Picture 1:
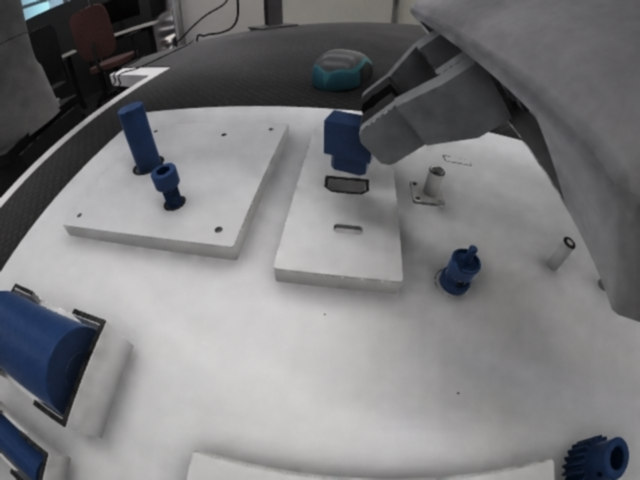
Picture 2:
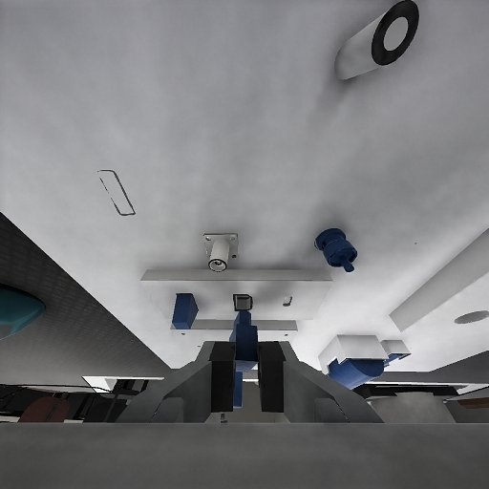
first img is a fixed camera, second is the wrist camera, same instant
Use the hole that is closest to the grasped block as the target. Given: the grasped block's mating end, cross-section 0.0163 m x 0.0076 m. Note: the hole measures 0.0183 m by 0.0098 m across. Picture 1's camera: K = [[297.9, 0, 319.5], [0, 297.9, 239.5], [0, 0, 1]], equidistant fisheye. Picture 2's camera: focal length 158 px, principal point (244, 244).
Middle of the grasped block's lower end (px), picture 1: (349, 168)

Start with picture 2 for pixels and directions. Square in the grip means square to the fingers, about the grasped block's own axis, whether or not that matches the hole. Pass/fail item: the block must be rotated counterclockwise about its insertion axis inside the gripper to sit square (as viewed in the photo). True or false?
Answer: True
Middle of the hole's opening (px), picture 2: (243, 303)
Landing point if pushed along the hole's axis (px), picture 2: (242, 303)
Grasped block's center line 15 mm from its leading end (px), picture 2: (242, 344)
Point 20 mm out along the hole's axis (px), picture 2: (242, 335)
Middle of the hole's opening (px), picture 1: (346, 185)

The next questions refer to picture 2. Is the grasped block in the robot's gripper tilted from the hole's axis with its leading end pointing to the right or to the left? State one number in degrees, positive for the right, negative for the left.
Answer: -1
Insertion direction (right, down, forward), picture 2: [0.01, -0.63, 0.77]
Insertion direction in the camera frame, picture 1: [-0.02, 0.67, 0.74]
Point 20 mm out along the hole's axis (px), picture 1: (350, 148)
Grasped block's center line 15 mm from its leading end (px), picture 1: (351, 139)

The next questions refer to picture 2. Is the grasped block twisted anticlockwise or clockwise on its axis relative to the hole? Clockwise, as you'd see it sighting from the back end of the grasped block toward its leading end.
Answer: Clockwise

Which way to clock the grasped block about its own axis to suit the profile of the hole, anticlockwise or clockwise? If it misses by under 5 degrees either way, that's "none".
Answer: Anticlockwise

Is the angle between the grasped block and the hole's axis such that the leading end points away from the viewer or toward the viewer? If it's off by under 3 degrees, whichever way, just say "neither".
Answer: neither
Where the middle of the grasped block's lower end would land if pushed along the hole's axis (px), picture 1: (347, 184)
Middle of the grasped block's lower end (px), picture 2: (242, 317)
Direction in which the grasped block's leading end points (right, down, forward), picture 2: [0.00, -0.64, 0.77]
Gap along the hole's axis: 10 mm

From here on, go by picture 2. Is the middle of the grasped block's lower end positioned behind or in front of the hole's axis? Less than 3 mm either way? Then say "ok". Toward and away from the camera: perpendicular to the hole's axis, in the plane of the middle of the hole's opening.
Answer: ok
